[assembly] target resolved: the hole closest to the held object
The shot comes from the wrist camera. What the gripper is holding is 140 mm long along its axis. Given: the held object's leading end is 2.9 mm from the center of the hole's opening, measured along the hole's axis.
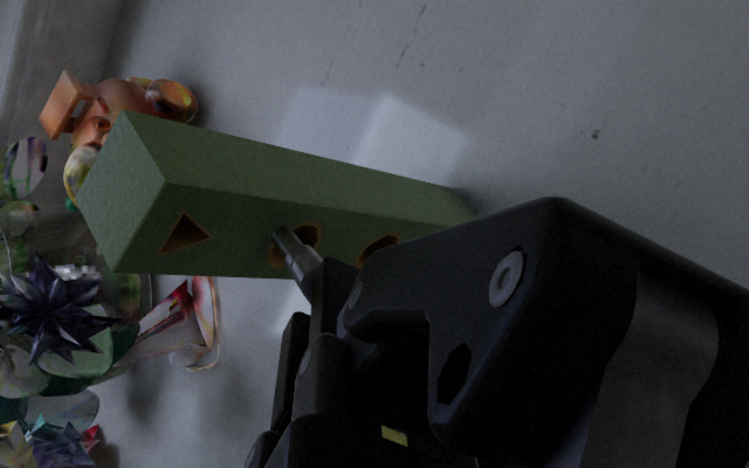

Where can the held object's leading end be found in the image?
[281, 234]
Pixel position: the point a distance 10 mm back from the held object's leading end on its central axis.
[297, 255]
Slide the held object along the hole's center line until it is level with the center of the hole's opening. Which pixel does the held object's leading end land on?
[276, 227]
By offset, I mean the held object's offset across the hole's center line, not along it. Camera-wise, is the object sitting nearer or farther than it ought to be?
nearer
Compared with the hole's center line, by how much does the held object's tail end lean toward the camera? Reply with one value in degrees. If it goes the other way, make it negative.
12
